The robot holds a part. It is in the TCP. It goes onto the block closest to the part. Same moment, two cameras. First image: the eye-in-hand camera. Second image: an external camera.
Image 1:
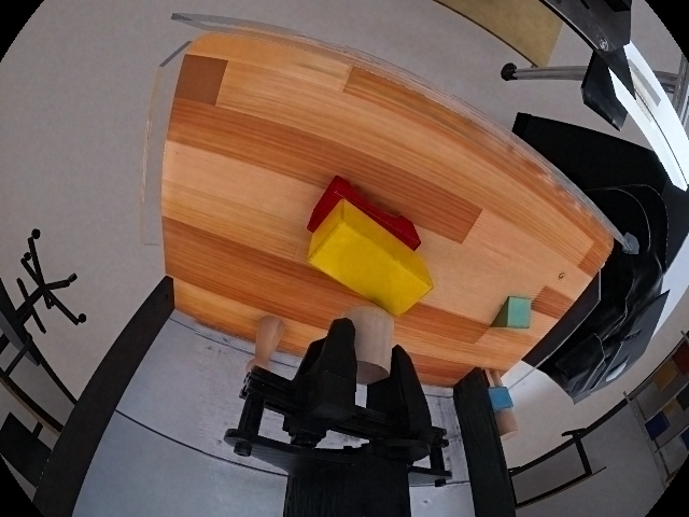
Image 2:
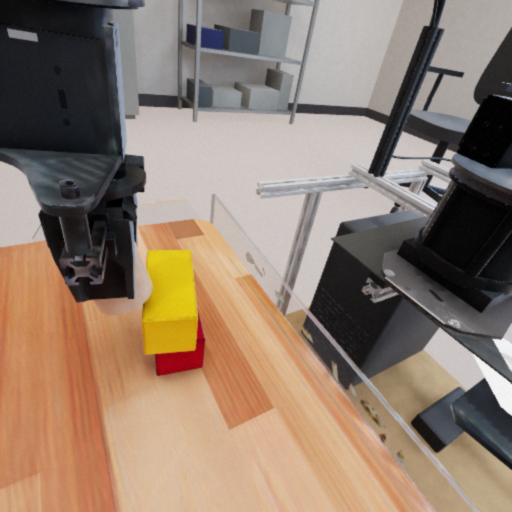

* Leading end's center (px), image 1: [367, 322]
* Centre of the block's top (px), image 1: [373, 276]
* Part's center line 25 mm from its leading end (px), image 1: [360, 364]
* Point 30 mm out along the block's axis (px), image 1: [377, 320]
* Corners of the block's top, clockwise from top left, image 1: [341, 219], [435, 288], [397, 319], [305, 262]
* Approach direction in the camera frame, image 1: [0.03, -0.53, 0.85]
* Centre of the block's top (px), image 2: [170, 279]
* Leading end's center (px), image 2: [124, 293]
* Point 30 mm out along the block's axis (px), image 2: [169, 236]
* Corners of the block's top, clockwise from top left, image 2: [146, 249], [191, 248], [198, 316], [141, 320]
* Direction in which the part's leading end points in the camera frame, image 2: [0.07, 0.77, 0.64]
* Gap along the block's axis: 4.3 mm
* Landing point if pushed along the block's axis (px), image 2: [125, 299]
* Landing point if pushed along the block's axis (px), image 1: [366, 316]
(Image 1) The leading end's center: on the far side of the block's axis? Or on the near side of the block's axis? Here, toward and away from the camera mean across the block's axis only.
Far side
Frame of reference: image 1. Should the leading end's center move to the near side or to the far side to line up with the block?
Near side
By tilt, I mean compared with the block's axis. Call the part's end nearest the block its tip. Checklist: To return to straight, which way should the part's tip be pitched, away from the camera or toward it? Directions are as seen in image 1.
The tip should be pitched 10.2° away from the camera.
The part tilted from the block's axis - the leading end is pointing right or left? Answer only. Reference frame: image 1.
Right
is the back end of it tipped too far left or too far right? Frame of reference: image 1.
left
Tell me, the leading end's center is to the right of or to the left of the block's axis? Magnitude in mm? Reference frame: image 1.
Left, 4.9 mm
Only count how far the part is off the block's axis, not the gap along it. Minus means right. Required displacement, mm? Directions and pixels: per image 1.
-4.9 mm
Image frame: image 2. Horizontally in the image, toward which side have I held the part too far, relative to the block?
The left.
